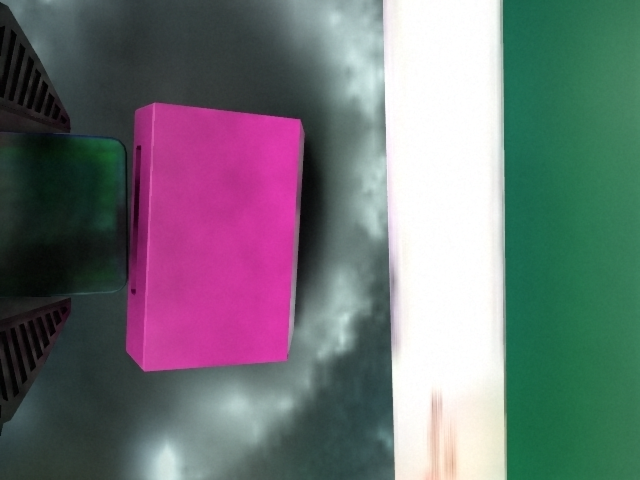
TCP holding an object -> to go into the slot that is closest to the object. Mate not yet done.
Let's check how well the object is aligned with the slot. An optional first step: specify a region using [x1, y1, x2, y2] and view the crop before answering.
[0, 0, 300, 300]
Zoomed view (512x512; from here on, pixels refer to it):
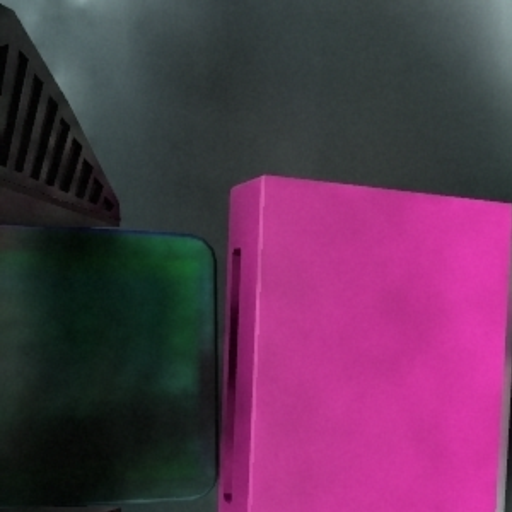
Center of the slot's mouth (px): (232, 376)
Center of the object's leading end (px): (214, 367)
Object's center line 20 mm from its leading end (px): (103, 367)
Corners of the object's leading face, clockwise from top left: (210, 247), (217, 244), (219, 490), (211, 487)
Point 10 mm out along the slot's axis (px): (180, 374)
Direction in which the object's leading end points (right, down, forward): [0.87, -0.01, 0.49]
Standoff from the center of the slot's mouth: 5.3 mm
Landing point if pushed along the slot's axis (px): (242, 368)

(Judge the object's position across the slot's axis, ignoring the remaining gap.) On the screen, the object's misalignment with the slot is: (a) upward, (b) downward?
(a) upward

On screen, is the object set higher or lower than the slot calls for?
higher

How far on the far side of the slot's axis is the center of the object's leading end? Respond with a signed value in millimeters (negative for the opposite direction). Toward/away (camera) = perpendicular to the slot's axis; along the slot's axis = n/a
-8.8

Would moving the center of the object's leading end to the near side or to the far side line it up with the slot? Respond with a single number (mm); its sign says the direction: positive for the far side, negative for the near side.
8.8

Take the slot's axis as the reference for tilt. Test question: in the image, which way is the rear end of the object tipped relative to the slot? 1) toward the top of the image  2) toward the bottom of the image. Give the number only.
2

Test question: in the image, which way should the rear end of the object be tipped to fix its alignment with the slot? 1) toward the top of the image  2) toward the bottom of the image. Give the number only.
1

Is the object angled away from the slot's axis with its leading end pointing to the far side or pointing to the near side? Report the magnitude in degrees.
1 deg to the far side

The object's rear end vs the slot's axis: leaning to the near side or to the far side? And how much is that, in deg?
1 deg to the near side

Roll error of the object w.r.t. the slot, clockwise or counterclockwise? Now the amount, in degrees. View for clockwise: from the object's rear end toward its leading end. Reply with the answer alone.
3 deg counterclockwise

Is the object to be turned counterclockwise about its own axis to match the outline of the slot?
No
